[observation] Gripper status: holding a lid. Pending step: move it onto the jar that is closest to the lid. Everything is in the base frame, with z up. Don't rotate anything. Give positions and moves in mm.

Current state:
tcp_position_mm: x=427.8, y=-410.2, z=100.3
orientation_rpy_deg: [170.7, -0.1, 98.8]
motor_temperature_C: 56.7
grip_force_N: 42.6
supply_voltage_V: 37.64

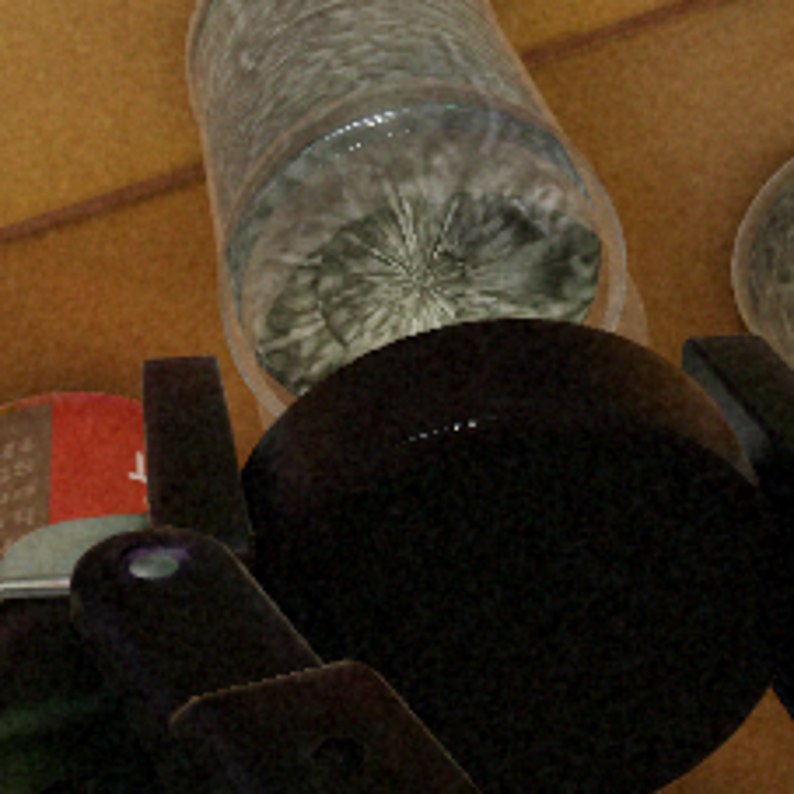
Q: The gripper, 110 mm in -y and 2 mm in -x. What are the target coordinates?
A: x=425.8, y=-520.2, z=100.3
